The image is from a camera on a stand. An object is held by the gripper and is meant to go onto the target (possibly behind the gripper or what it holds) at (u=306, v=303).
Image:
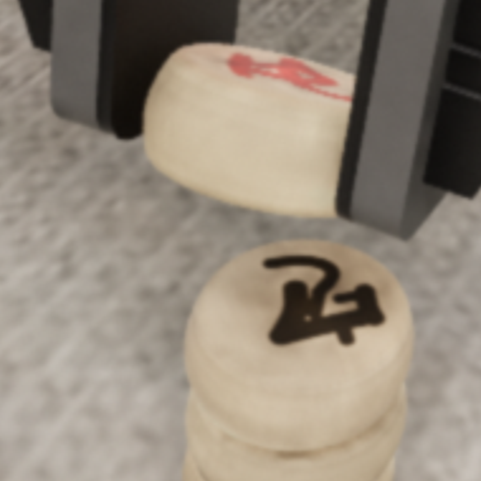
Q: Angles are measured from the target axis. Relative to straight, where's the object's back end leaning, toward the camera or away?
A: It's leaning away from the camera.
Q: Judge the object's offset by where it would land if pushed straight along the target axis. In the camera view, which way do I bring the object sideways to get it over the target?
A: To the right
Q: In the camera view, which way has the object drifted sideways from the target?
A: To the left
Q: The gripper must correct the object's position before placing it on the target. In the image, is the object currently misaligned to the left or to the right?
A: To the left
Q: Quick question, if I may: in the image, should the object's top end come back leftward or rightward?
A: It should come back 10° leftward.
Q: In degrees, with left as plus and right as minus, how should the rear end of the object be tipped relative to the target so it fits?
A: +10°
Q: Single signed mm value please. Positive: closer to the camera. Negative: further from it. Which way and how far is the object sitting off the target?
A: 2.5
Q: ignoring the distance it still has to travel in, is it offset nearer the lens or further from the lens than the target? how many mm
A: nearer the lens, 2.5 mm
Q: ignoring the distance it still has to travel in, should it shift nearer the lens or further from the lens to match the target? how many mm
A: further from the lens, 2.5 mm
